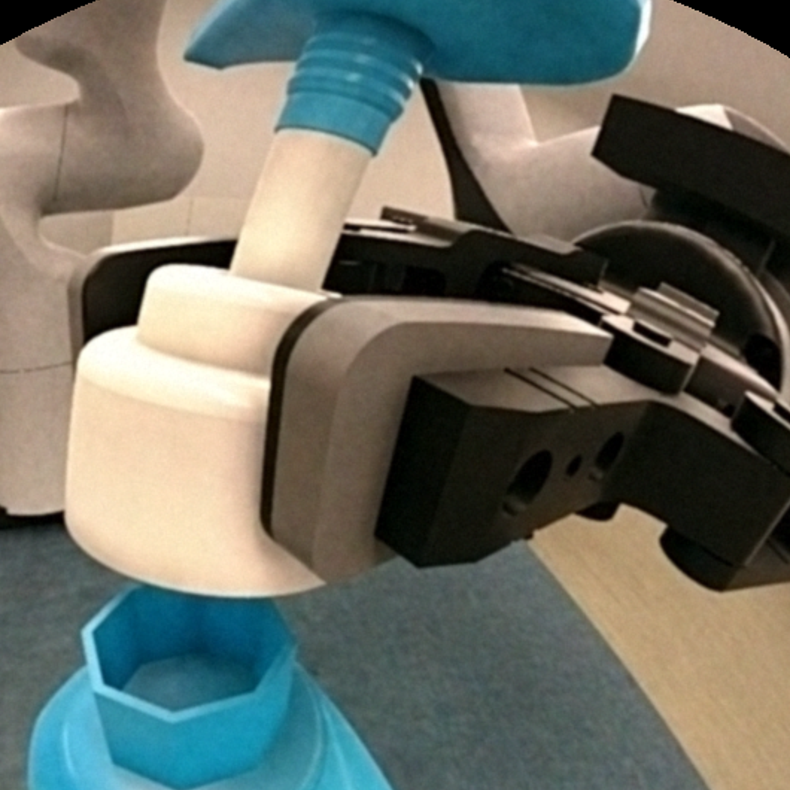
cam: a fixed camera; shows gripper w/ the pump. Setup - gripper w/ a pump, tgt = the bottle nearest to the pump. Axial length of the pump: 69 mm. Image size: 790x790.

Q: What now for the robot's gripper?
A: Swing the pump's tail end 7.1 degrees to the left and 2.5 degrees nearer to the camera, pivoting on its lower end. Move the pump 3.5 mm to the left and 2.5 mm nearer to the camera. Then slide it straight on.
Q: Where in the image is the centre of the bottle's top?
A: [187, 635]
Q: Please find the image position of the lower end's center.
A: [216, 509]
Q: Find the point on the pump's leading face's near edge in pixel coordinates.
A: [219, 596]
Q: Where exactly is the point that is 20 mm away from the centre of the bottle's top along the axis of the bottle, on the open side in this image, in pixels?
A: [186, 503]
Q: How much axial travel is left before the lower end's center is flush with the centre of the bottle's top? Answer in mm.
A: 17.8 mm
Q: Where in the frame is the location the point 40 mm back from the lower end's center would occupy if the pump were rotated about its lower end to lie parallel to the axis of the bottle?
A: [264, 157]
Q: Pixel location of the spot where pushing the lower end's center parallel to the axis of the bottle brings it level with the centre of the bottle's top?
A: [212, 621]
